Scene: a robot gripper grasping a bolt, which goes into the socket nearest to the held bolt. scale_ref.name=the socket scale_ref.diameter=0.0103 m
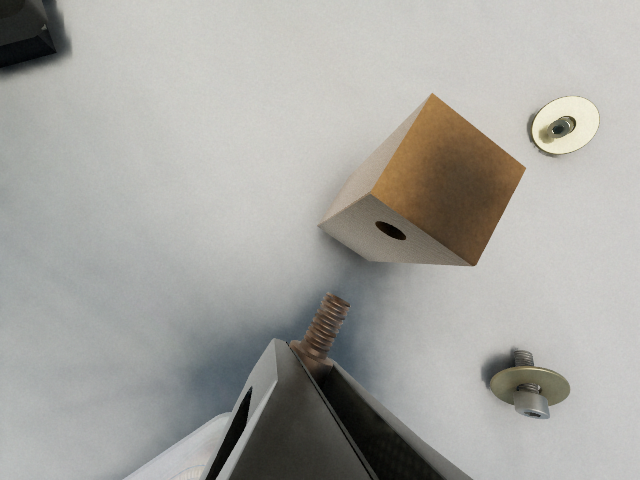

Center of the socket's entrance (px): (390, 230)
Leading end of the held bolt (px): (339, 297)
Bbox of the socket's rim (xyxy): [375, 221, 406, 240]
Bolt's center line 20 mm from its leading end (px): (305, 365)
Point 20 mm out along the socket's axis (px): (357, 287)
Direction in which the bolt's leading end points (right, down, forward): [0.46, -0.87, 0.17]
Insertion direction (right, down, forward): [0.53, -0.83, 0.15]
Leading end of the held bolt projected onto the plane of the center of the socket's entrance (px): (383, 223)
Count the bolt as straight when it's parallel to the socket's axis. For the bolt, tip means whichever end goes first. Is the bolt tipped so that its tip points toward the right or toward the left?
Its tip points toward the left.
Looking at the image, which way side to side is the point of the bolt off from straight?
Left
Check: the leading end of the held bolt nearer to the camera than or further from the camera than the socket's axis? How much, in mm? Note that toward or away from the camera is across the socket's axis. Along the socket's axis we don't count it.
Nearer, 3.4 mm
